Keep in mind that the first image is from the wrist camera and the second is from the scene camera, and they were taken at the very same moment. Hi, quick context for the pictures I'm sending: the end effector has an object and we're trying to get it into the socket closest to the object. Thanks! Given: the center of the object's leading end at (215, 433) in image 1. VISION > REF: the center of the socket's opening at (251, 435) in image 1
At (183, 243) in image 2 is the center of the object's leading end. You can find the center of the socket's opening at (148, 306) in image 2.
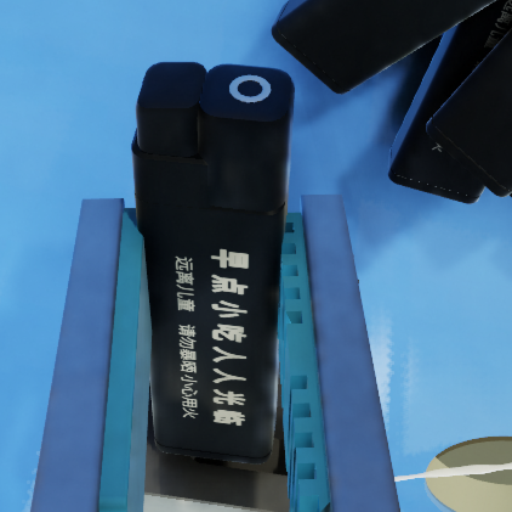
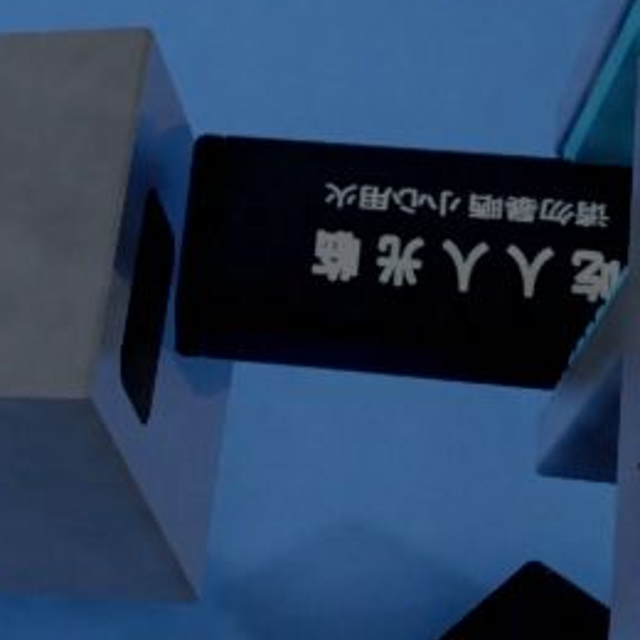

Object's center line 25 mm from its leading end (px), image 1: (214, 345)
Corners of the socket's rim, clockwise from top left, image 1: (197, 394), (315, 411), (307, 478), (185, 460)
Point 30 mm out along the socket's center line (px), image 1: (253, 367)
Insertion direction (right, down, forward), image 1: [0.00, 0.58, 0.81]
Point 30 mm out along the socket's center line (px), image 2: (481, 308)
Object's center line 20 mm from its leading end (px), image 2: (404, 261)
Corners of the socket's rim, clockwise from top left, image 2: (149, 176), (177, 242), (147, 435), (116, 375)
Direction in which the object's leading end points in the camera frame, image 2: [-0.96, -0.10, 0.25]
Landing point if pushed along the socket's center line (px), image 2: (154, 243)
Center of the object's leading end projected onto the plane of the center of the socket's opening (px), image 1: (216, 438)
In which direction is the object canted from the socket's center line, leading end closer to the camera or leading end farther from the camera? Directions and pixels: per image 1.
Closer
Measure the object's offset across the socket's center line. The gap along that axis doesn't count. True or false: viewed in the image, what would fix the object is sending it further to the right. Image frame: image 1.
True
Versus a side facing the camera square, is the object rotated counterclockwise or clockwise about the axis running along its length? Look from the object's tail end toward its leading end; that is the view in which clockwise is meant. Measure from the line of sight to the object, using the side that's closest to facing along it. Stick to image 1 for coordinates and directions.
Clockwise
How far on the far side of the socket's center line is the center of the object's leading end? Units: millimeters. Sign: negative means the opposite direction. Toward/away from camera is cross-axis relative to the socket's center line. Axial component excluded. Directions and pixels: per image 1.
-0.4
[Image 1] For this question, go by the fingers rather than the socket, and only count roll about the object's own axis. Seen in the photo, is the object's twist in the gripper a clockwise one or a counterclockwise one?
It's a clockwise twist.
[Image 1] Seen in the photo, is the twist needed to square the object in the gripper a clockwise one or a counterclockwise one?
It's a counterclockwise twist.
